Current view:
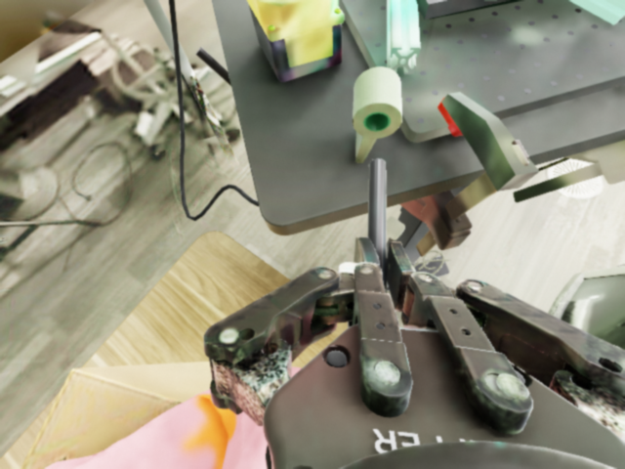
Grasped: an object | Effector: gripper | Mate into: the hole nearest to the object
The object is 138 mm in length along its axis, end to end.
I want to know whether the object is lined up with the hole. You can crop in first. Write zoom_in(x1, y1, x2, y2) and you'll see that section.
zoom_in(290, 70, 430, 210)
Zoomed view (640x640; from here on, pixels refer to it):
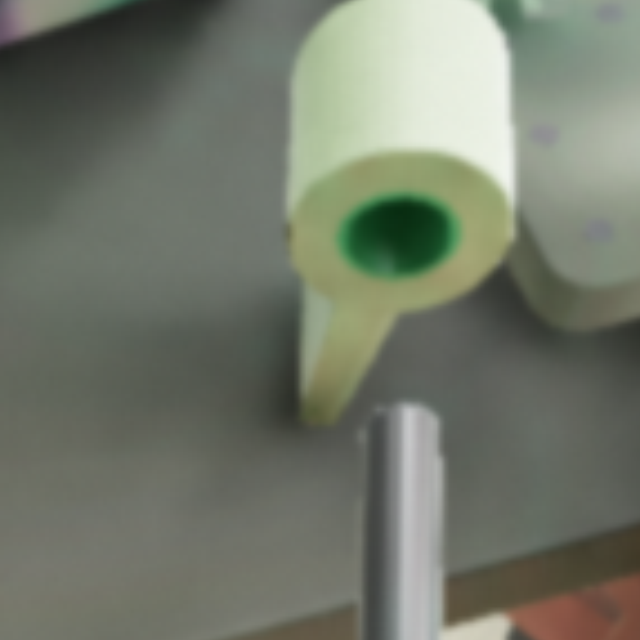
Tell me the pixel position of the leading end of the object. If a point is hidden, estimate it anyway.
(400, 421)
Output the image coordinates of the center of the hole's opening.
(398, 237)
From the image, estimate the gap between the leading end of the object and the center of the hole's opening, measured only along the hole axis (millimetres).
35.6 mm
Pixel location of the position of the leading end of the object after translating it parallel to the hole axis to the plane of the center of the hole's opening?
(399, 235)
